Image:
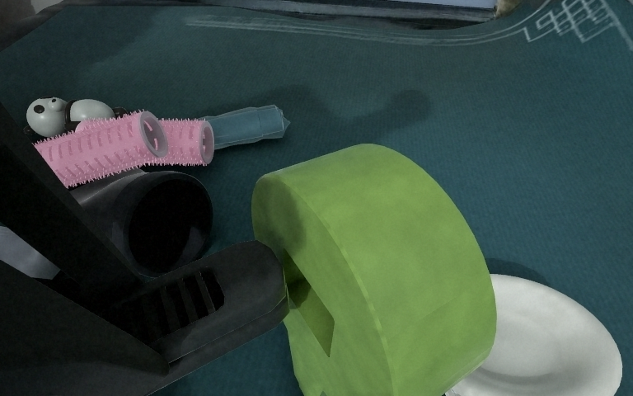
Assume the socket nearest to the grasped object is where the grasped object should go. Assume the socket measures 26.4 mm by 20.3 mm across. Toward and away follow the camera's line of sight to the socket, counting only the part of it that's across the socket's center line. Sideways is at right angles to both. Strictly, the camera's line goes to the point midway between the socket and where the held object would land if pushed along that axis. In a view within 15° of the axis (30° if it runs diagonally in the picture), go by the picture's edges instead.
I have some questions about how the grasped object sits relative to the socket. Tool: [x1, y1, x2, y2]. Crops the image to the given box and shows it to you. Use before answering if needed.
[40, 86, 350, 396]
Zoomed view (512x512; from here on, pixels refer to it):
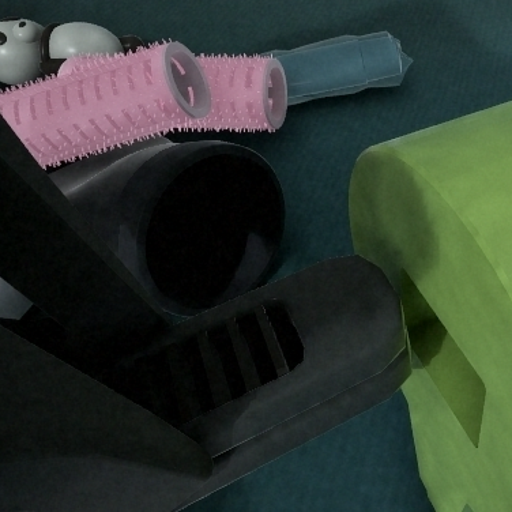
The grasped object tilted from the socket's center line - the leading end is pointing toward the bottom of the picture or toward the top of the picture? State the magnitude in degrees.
up, 0.7°
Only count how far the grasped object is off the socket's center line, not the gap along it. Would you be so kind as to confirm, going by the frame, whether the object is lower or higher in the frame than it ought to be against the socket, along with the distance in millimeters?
Higher, 10.1 mm
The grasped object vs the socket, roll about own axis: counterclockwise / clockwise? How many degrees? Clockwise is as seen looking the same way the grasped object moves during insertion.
counterclockwise, 2.7°
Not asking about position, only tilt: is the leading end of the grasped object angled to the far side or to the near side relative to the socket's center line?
near side
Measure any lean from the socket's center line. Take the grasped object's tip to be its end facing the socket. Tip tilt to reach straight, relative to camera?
6.0° away from the camera.
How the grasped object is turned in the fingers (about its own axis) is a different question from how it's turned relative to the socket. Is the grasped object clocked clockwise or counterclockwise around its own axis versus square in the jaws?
counterclockwise
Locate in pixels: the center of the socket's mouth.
x=438, y=356
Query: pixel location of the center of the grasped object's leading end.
x=396, y=308
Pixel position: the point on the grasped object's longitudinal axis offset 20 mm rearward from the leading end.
x=281, y=363
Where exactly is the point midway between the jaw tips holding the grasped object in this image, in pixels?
x=160, y=418
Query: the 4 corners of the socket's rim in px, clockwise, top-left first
x=400, y=263, x=486, y=386, x=477, y=451, x=402, y=333
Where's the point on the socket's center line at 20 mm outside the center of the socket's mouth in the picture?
x=326, y=413
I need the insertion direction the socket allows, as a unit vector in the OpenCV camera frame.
[0.85, -0.32, 0.41]
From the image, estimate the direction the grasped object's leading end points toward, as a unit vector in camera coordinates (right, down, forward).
[0.87, -0.37, 0.32]
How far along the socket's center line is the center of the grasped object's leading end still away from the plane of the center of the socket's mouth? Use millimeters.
3.3 mm
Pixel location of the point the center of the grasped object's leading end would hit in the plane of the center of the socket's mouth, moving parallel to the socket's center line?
x=414, y=300
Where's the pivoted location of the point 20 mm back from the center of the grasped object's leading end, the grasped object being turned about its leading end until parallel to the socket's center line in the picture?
x=281, y=361
